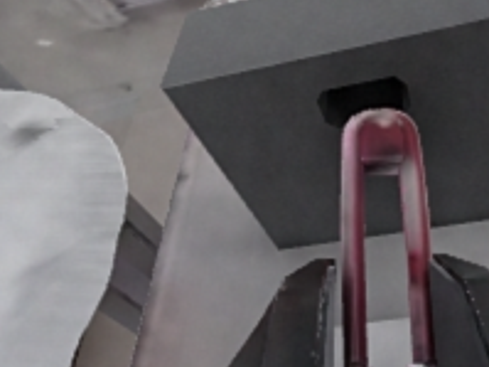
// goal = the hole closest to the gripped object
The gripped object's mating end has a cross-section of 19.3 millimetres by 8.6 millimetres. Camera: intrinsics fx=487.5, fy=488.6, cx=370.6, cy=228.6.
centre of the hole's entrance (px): (364, 103)
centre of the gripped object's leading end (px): (380, 114)
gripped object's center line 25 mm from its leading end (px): (383, 202)
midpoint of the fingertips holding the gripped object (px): (384, 264)
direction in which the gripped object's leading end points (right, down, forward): [-0.02, -0.91, 0.41]
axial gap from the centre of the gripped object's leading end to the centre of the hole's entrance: 7.6 mm
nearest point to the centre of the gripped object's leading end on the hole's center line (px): (364, 123)
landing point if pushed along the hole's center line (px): (379, 94)
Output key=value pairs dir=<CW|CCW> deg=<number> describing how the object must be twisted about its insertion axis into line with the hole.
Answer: dir=CCW deg=13.5
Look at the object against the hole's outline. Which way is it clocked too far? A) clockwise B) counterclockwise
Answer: A
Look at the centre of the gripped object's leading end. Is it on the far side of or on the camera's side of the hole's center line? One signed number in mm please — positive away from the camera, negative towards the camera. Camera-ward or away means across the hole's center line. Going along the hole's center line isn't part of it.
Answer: -2.8
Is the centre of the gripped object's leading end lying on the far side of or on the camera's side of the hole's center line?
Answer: camera's side
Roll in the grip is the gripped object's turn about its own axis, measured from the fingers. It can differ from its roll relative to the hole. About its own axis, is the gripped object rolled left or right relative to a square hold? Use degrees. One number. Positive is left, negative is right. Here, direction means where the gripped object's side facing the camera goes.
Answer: 0.6
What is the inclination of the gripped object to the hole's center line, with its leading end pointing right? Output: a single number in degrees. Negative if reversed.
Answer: -0.5
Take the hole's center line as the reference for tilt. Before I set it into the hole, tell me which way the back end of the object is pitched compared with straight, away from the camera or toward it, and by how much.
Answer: Away from the camera by 11.3°
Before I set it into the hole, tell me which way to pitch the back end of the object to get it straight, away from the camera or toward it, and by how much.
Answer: Toward the camera by 11.3°
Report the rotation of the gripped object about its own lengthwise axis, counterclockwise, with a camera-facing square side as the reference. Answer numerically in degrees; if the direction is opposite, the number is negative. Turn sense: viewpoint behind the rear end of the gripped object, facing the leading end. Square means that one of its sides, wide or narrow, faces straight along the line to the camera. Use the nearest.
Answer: -2.8
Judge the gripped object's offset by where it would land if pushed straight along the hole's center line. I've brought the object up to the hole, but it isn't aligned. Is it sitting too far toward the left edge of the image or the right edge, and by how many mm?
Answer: The right edge, 4.1 mm
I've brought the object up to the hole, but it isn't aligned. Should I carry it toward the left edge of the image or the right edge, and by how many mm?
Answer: The left edge, 4.1 mm
